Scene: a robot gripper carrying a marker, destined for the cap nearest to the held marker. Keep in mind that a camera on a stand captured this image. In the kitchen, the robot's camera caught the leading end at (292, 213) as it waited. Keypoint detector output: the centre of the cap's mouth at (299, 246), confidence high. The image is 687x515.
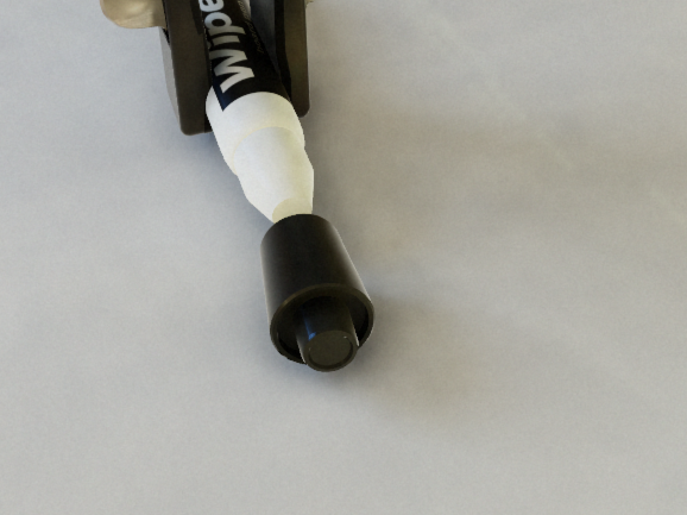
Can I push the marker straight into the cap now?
No. Tilt the marker's rear end 4 deg right and 5 deg farther from the camera, pivoting on its leading end. Then push it straight in.
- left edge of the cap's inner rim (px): (262, 257)
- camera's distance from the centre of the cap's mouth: 28.4 cm
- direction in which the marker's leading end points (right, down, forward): [0.27, 0.67, -0.69]
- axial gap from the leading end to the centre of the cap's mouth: 10 mm
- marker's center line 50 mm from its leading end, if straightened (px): (252, 78)
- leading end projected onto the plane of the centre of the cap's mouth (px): (301, 245)
